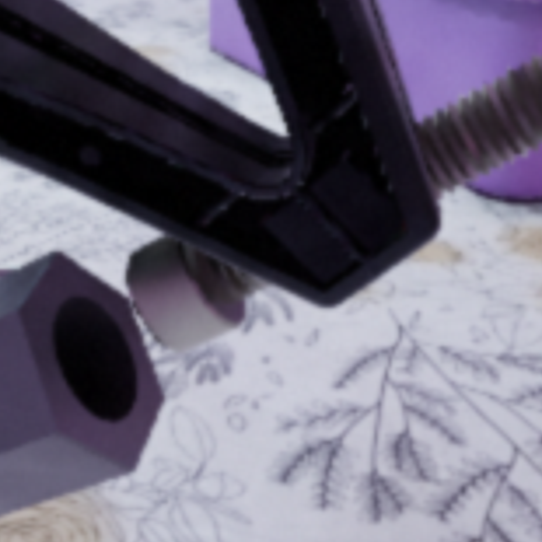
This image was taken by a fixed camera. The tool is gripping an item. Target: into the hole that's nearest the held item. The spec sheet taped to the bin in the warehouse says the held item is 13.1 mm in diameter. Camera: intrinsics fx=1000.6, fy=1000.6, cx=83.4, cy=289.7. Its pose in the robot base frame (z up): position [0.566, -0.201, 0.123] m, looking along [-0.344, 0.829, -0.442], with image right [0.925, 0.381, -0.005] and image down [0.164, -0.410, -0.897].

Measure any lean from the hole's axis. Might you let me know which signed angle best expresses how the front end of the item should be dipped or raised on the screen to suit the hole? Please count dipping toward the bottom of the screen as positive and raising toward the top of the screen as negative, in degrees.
-4°

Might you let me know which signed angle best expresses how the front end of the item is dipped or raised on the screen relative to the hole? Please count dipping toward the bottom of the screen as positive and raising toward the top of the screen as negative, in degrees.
+4°

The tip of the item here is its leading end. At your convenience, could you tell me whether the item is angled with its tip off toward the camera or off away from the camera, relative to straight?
Toward

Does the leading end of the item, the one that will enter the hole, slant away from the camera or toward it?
toward

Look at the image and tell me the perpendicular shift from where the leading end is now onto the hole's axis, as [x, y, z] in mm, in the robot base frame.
[1.1, -4.3, -1.6]

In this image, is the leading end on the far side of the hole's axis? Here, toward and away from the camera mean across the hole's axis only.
yes

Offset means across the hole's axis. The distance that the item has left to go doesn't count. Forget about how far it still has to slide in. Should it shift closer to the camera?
Yes

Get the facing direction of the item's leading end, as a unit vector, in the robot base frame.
[-0.80, -0.08, -0.59]

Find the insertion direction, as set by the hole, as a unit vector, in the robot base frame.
[-0.83, 0.00, -0.55]

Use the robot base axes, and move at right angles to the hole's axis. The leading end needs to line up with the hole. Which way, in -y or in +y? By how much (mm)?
-y, 4 mm

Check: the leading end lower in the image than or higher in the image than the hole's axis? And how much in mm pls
higher, 3 mm
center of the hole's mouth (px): (96, 358)
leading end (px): (157, 303)
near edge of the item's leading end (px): (133, 312)
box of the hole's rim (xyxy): [53, 296, 137, 421]
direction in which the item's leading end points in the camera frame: [-0.77, 0.43, 0.47]
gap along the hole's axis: 8 mm
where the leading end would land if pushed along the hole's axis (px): (101, 327)
